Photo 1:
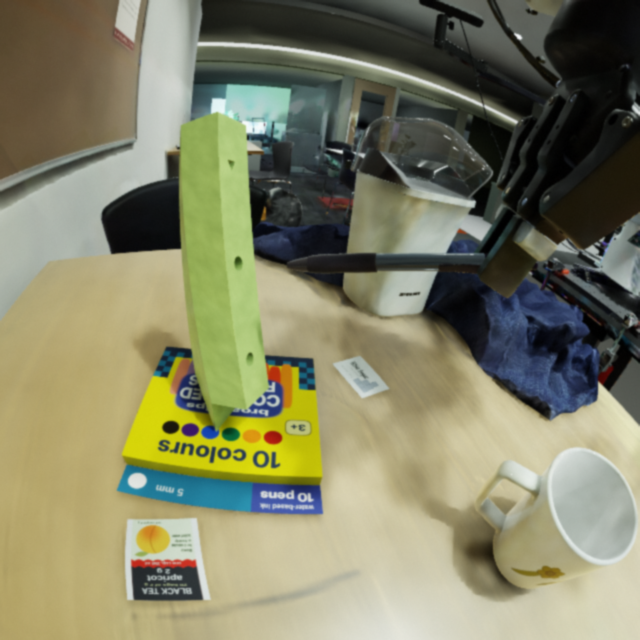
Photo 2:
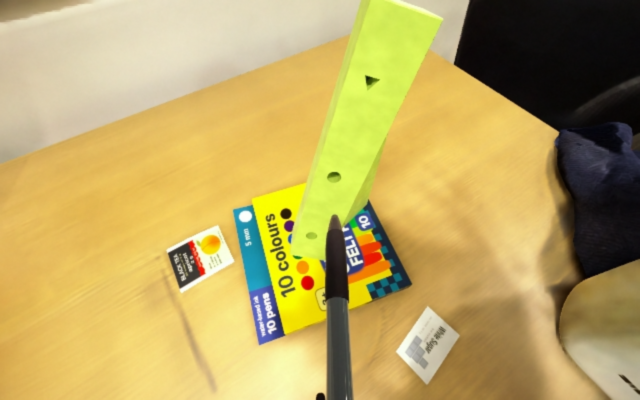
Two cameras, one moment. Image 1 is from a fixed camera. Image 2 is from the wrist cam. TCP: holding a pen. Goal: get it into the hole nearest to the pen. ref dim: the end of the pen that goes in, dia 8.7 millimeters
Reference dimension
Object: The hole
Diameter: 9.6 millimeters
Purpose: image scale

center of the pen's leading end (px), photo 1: x=287, y=265
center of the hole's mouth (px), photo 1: x=238, y=263
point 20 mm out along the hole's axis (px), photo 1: x=265, y=261
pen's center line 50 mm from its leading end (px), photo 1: x=371, y=262
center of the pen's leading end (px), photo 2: x=334, y=216
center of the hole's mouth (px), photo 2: x=334, y=177
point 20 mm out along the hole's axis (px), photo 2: x=334, y=196
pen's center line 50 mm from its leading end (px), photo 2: x=336, y=295
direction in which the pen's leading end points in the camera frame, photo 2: [0.02, -0.68, 0.74]
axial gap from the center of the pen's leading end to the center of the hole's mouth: 34.1 mm
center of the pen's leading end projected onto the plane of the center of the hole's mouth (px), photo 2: x=333, y=180
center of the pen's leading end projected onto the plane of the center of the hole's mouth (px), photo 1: x=239, y=268

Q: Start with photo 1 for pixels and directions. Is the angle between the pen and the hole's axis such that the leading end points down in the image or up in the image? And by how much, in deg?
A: 0°

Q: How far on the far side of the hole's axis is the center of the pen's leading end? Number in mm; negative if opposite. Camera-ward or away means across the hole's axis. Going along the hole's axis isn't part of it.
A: +0.8

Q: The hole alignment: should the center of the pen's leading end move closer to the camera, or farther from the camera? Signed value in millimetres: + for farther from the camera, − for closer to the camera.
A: -0.8

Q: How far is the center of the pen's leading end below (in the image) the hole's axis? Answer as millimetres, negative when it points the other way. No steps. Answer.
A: +2.8

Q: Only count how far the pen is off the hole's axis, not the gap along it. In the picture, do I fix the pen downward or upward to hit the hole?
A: Fix it upward in the picture.
